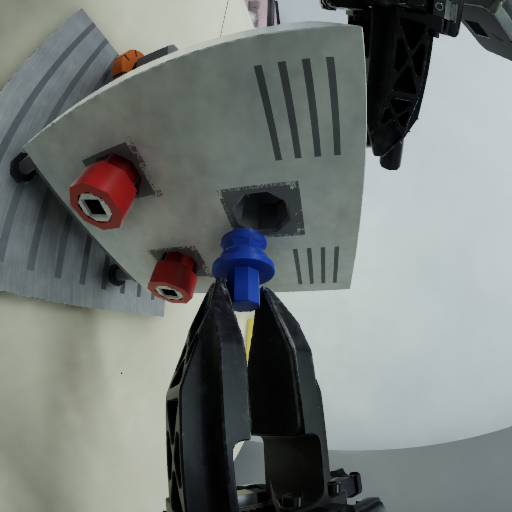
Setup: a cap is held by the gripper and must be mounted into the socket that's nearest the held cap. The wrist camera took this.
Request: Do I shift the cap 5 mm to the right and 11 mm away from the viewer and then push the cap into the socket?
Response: No. That move goes the wrong way. Tilt the cap's back end 7.3 degrees to the left and 4.2 degrees toward the viewer, pivoting on its leading end. Move the cap 5 mm to the right and 11 mm toward the viewer. Then push it straight in.
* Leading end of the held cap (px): (243, 239)
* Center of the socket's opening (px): (261, 213)
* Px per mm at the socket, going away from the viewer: 1.9
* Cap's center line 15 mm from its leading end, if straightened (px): (238, 270)
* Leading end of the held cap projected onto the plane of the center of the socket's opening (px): (245, 230)
